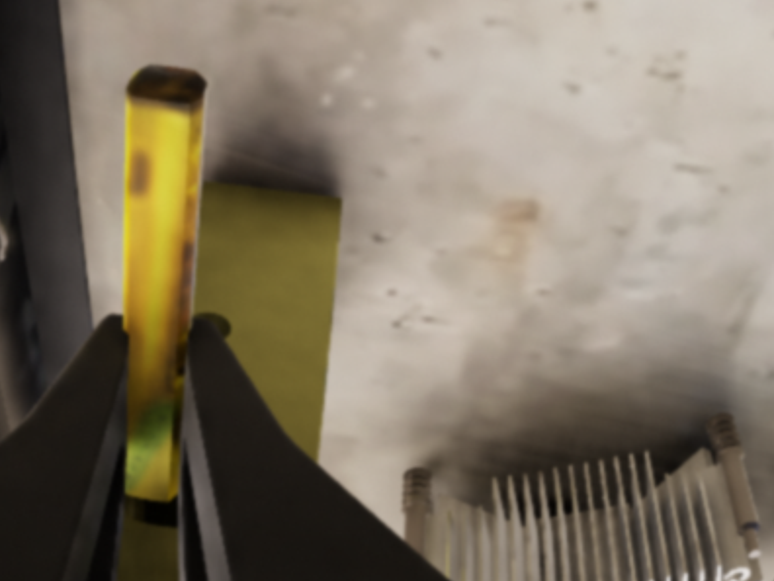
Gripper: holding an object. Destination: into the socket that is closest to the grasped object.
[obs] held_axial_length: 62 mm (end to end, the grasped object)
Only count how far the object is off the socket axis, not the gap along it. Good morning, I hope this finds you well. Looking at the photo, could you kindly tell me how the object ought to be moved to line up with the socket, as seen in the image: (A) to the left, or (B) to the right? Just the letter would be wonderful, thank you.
B
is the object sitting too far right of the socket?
no
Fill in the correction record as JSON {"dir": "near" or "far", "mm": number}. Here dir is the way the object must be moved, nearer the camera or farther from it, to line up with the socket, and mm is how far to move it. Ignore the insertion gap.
{"dir": "near", "mm": 1.6}
